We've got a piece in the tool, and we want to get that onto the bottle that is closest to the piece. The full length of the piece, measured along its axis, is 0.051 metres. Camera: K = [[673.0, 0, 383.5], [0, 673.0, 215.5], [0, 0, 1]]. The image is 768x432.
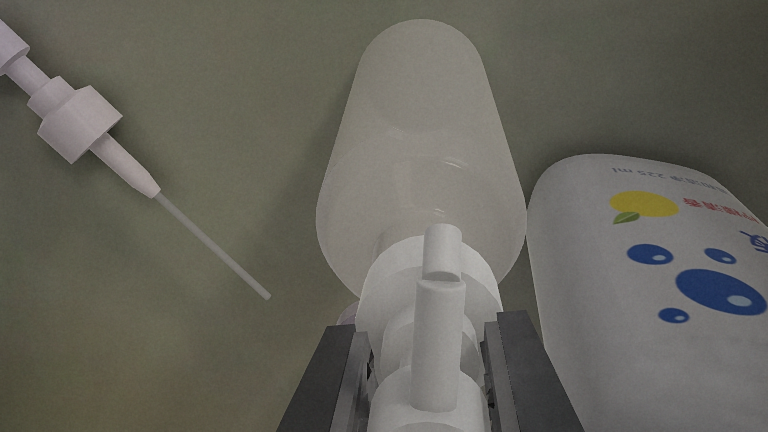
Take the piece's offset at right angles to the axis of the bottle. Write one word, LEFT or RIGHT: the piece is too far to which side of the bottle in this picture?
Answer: RIGHT
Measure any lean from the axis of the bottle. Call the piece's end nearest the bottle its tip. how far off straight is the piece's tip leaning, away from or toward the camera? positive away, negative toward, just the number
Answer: +13°
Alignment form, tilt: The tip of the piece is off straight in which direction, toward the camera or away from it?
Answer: The tip is off straight by 13° away from the camera.
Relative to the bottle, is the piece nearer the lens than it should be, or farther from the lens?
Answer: Farther
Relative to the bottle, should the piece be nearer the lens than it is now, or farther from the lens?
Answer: Nearer
